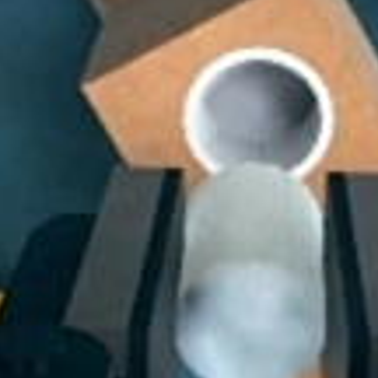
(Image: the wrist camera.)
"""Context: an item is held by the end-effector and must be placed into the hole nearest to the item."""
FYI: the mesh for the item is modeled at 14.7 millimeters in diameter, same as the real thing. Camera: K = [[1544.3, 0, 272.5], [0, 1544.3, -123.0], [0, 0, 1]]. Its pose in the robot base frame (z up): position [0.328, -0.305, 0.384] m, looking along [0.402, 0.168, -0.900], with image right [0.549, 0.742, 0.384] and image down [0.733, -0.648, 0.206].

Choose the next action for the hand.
Swing the item's rear end 6° toward the camera, pivoting on its leading end. Move the item 2 mm toward the camera. Then guide it straight in.
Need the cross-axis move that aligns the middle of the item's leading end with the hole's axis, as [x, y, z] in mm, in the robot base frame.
[-1.1, 1.2, 0.1]
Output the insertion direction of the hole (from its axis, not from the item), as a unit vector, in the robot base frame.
[0.25, 0.30, -0.92]
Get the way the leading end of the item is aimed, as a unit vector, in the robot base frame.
[0.16, 0.36, -0.92]
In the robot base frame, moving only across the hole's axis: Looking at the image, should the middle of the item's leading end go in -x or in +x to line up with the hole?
-x
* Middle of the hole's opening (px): [258, 119]
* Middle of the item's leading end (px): [253, 219]
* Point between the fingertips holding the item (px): [251, 293]
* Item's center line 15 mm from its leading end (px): [251, 297]
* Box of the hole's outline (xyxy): [196, 59, 321, 178]
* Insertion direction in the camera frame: [0.00, -0.20, 0.98]
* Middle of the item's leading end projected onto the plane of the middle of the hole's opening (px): [256, 131]
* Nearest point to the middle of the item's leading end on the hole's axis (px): [255, 205]
